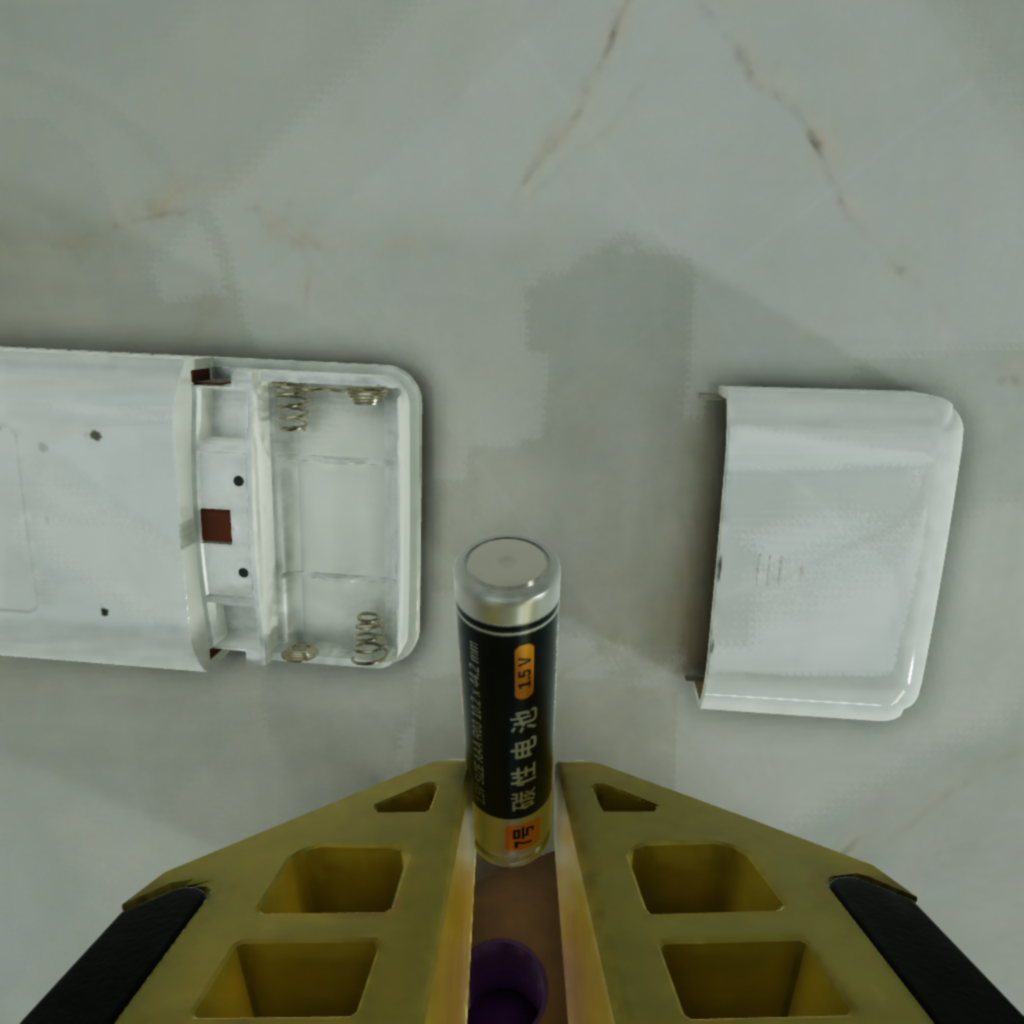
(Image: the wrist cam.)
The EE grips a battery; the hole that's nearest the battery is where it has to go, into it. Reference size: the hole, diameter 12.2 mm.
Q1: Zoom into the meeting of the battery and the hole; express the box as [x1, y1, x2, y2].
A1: [310, 534, 800, 1024]
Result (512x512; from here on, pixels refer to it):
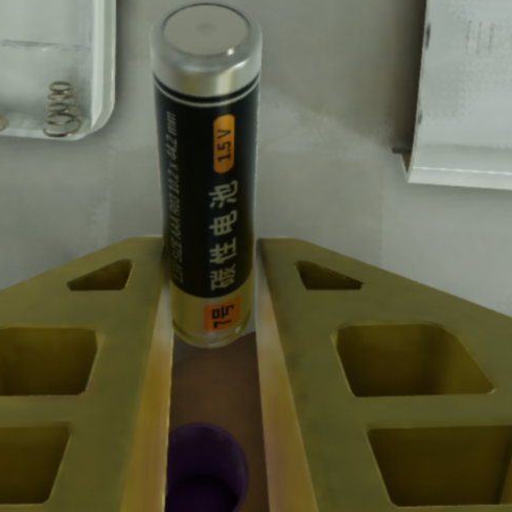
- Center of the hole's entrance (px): (198, 474)
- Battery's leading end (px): (209, 316)
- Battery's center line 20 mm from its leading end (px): (208, 208)
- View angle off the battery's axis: 32°
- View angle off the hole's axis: 22°
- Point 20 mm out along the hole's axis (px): (194, 398)
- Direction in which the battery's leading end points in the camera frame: [0.01, 0.83, 0.56]
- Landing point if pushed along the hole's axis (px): (212, 414)
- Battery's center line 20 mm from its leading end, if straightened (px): (206, 211)
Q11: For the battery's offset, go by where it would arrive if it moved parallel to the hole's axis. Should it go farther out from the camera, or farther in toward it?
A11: Farther in toward the camera, 7.6 mm.
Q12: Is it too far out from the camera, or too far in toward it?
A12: Too far out from the camera, 7.6 mm.
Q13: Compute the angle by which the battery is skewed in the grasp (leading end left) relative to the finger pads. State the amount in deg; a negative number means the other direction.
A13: 0
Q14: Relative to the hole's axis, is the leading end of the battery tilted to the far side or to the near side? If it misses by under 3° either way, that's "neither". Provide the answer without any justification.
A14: neither
